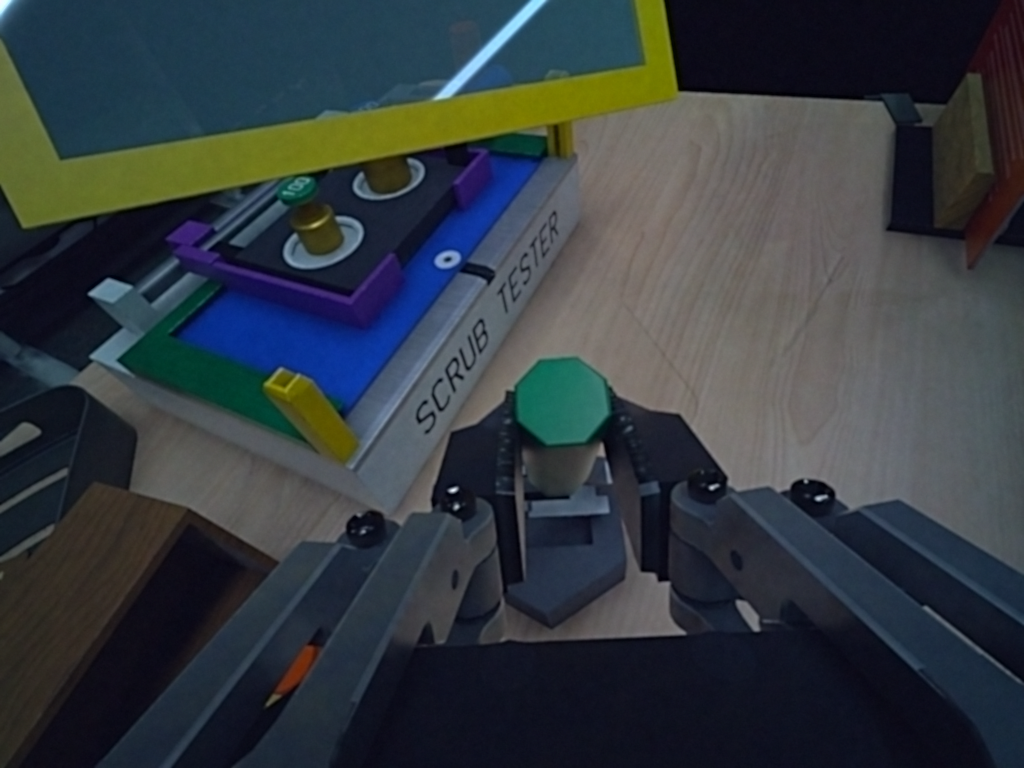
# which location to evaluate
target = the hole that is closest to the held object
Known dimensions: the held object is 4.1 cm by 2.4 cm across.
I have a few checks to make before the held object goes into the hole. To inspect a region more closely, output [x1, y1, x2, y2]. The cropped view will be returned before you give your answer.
[220, 170, 790, 740]
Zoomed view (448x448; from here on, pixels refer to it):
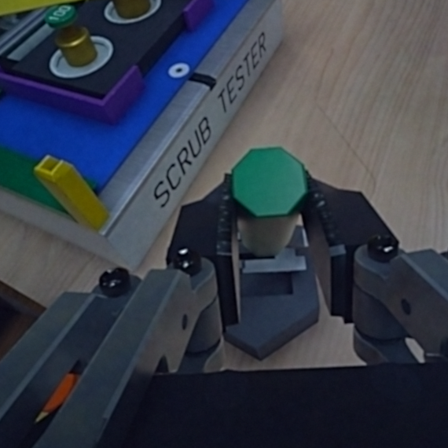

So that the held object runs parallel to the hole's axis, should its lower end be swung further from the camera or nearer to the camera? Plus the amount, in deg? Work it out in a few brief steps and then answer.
Lower end at [265, 249]
50 mm back along its center line: [266, 230]
If it were straight, that would be at [256, 199]
The difference has a component of 29.6 px nearer to the camera
At about 2.01 px/mm, that's 29.6 / 2.01 = 14.7 mm
Its back end leans asin(14.7 / 50) = 17° that way, so its lower end points further from the camera
Answer: Nearer, 17°

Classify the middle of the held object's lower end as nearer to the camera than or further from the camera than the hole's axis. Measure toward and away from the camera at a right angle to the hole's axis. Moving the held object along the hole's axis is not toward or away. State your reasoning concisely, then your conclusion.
Lower end at [265, 249], hole at [252, 273]
Gap along the axis ≈ 17.3 mm
Pushed straight in, it lands at [267, 263]
Its miss has a component of 7.5 px further from the camera
Scale that way ≈ 1.66 px/mm
Offset = 7.5 / 1.66 = 4.5 mm
Answer: Further

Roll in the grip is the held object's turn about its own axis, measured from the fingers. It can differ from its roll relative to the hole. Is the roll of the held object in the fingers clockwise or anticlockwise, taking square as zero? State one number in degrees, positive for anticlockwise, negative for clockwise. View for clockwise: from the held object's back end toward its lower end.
-1

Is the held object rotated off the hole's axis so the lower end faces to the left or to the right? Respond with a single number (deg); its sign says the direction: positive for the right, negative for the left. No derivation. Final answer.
-2

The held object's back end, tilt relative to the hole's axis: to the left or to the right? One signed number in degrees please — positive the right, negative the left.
+2

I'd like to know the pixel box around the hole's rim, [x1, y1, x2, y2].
[215, 250, 293, 298]

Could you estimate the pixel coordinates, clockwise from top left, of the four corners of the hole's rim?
[215, 255], [288, 250], [293, 294], [215, 298]

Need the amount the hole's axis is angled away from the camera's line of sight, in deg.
23°

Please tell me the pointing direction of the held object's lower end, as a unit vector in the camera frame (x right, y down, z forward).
[0.07, 0.36, 0.93]
